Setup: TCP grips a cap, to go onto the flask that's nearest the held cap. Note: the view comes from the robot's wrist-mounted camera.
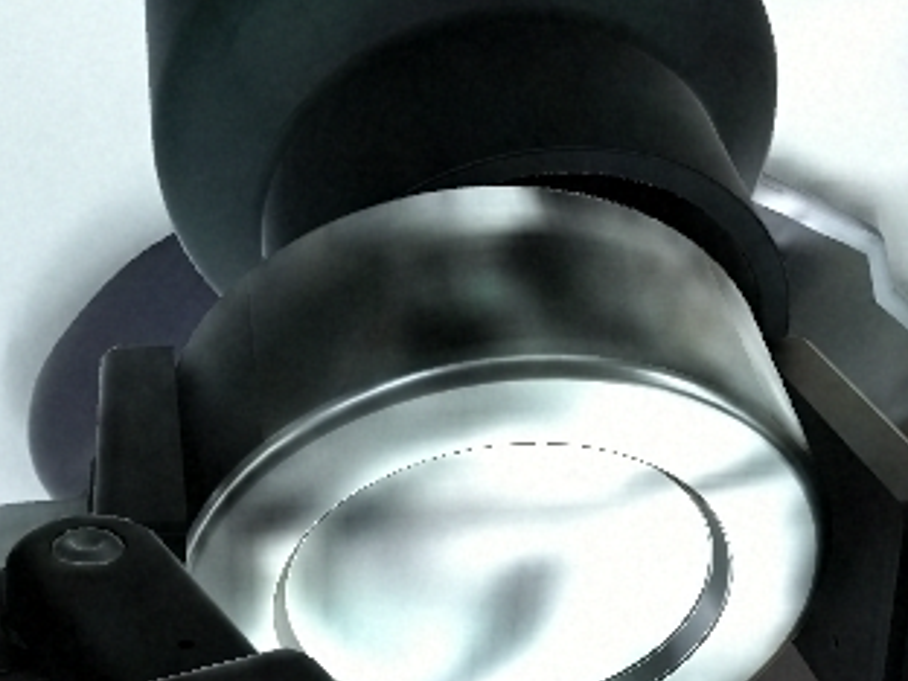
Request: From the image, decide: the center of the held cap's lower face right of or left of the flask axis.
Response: left

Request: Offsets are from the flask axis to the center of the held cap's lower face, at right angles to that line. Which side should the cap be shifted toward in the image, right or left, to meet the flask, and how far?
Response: Right, 8.3 mm

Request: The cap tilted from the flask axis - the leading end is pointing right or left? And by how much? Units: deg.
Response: 1.3° right

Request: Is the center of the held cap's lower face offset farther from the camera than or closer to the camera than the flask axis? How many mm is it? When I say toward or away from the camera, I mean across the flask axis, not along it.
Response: 2.0 mm farther

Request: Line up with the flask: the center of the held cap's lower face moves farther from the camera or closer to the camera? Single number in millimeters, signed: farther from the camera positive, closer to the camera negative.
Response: -2.0

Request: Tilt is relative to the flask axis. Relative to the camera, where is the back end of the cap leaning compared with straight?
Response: Away from the camera

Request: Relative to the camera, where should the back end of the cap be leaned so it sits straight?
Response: Toward the camera
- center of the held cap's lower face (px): (460, 416)
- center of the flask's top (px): (535, 357)
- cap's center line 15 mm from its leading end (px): (487, 538)
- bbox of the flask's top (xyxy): [281, 148, 793, 532]
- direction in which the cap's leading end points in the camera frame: [-0.03, -0.61, 0.79]
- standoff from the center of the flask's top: 3.1 mm
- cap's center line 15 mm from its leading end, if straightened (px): (489, 534)
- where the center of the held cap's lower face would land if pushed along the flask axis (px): (454, 393)
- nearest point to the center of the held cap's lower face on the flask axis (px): (541, 379)
